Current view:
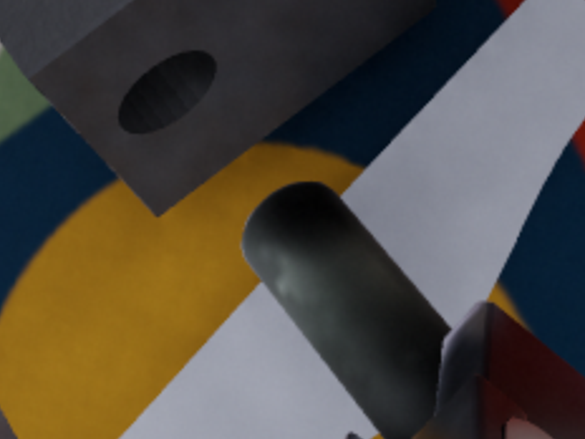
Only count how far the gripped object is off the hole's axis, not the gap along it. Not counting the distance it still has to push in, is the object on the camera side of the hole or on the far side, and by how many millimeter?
On the far side, 1.8 mm.

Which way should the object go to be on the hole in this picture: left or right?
left

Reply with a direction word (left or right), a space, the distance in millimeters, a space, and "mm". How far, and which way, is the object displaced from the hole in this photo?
right 2.1 mm

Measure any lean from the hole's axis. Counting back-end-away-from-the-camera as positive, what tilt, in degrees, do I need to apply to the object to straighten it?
5 degrees

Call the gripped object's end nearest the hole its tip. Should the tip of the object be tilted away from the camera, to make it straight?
No
